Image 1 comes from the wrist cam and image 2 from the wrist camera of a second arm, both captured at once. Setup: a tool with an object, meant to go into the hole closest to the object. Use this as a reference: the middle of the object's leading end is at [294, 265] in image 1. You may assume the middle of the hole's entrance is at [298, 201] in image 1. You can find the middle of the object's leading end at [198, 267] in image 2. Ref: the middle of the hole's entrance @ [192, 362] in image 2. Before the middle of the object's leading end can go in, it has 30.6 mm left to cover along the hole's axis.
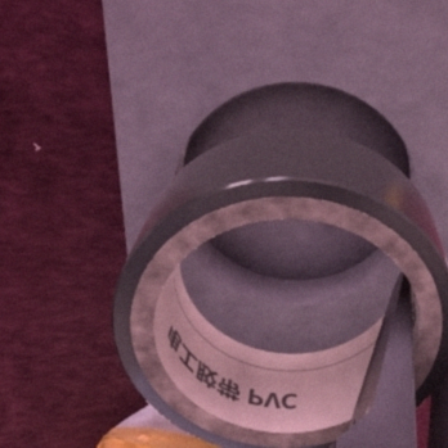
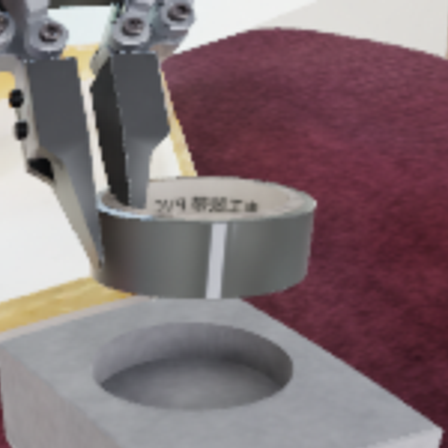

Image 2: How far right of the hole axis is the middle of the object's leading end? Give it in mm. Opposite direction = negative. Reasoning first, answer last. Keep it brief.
Leading end at [198, 267], hole at [192, 362]
Gap along the axis ≈ 30.6 mm
Pushed straight in, it lands at [191, 361]
Its miss has a component of 0.3 px left
Scale that way ≈ 3.52 px/mm
Offset = 0.3 / 3.52 = 0.1 mm
So: -0.1
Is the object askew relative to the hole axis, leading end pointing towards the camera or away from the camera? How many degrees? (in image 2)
Towards, 4 degrees
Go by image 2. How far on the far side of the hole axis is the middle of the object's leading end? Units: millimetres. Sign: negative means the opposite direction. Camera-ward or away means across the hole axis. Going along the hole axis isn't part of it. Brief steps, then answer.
Image 2: leading end at [198, 267], hole at [192, 362]
Image 1: leading end at [294, 265], hole at [298, 201]
Let g be the gap along the axis, d the offset away from image 2's camera, and s the offset to the right in image 2
s ≈ -0.1 mm
In image 2 it looks 27.5 mm out along the axis: 0.89 g + 0.46 d = 27.5
In image 1 it looks 12.5 mm out along the axis: 0.39 g + 0.77 d - 0.5 s = 12.5
Solving: g = 30.5 mm, d = 0.7 mm
So: 0.7
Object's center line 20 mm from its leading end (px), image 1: [290, 328]
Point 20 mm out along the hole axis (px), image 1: [296, 238]
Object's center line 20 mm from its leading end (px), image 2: [202, 200]
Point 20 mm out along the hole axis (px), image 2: [196, 302]
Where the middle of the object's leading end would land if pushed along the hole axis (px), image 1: [296, 204]
